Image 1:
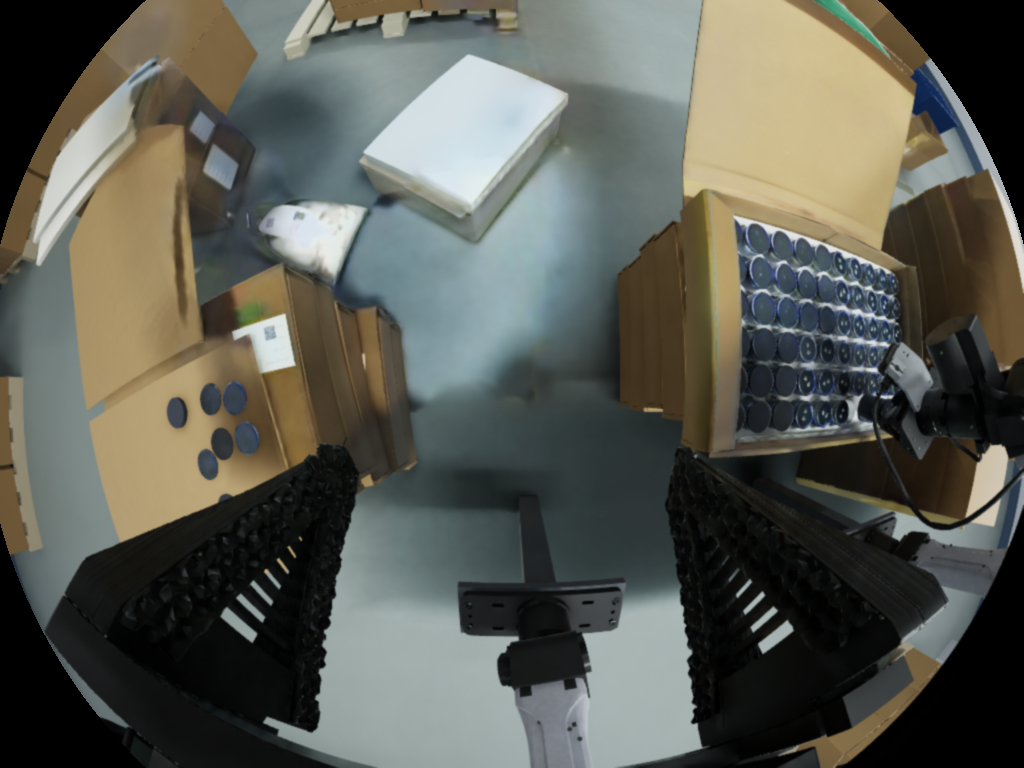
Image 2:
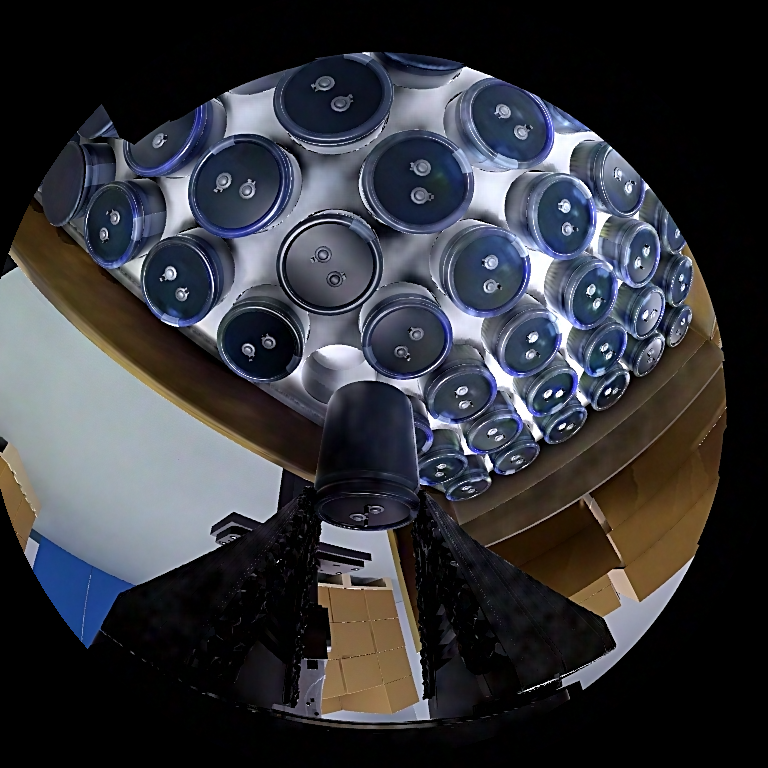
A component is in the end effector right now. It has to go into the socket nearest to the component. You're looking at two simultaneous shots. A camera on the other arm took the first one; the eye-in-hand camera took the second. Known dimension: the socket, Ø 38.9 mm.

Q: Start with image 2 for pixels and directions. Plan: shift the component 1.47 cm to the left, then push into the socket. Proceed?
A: No. Tilt the component's rear end 5° to the right and 3° nearer to the camera, pivoting on its leading end. Then make that move, and push it straight in.
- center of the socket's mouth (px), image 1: (848, 410)
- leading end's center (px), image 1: (864, 405)
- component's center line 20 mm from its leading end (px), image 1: (873, 408)
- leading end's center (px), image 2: (369, 410)
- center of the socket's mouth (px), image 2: (338, 377)
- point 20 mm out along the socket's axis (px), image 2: (337, 404)
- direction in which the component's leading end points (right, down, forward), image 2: [-0.01, -0.67, 0.75]
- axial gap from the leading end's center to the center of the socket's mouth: 2.48 cm
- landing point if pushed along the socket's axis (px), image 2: (366, 377)
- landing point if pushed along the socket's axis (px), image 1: (852, 404)
